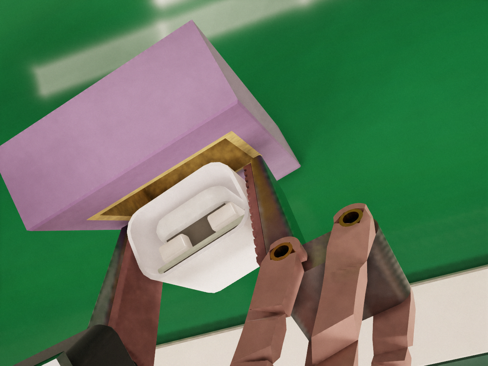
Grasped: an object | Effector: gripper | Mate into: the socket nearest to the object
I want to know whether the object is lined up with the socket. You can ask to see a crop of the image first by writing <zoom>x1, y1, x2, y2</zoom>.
<zoom>70, 40, 340, 310</zoom>
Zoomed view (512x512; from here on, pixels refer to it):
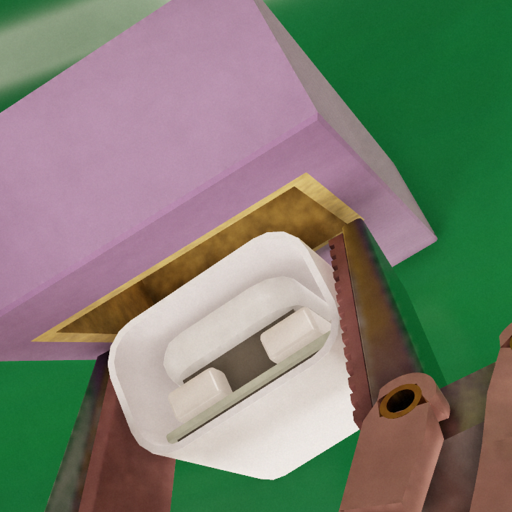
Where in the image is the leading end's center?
(245, 312)
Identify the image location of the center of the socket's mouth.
(220, 272)
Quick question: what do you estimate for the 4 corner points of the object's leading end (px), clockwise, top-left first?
(111, 332), (272, 225), (358, 295), (224, 381)
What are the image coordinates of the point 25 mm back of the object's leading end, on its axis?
(295, 417)
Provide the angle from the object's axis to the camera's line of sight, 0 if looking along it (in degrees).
63°
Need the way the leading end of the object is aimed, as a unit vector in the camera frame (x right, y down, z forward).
[-0.42, -0.79, 0.45]
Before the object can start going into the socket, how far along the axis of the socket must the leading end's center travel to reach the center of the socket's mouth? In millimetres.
6.9 mm
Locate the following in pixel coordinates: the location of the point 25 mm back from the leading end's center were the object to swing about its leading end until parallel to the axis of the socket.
(304, 421)
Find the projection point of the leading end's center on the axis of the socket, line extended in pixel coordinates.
(237, 303)
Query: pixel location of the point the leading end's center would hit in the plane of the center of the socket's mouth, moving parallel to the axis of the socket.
(230, 283)
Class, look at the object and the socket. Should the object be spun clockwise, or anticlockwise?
clockwise
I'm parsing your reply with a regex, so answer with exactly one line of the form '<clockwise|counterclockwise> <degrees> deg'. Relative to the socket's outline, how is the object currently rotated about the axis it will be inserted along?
counterclockwise 2 deg
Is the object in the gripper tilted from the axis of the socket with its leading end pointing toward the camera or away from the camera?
away
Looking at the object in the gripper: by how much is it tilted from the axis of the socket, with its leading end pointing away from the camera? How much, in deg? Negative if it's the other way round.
16
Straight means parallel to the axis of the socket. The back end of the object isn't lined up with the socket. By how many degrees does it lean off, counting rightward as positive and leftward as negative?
-2°
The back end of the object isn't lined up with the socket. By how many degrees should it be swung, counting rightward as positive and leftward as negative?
+2°
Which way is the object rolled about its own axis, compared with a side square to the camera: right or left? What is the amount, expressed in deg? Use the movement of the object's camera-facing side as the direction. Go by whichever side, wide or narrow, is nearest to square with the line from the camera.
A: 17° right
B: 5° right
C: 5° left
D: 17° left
D
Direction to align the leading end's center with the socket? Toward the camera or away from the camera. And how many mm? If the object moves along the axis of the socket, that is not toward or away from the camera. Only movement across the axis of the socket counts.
toward, 12.4 mm
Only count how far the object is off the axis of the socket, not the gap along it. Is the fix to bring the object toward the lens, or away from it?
Toward the lens, 12.4 mm.
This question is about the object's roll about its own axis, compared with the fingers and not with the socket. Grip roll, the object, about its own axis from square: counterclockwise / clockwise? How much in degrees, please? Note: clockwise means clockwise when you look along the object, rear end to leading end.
counterclockwise, 1°
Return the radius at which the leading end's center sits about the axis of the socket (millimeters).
12.4 mm
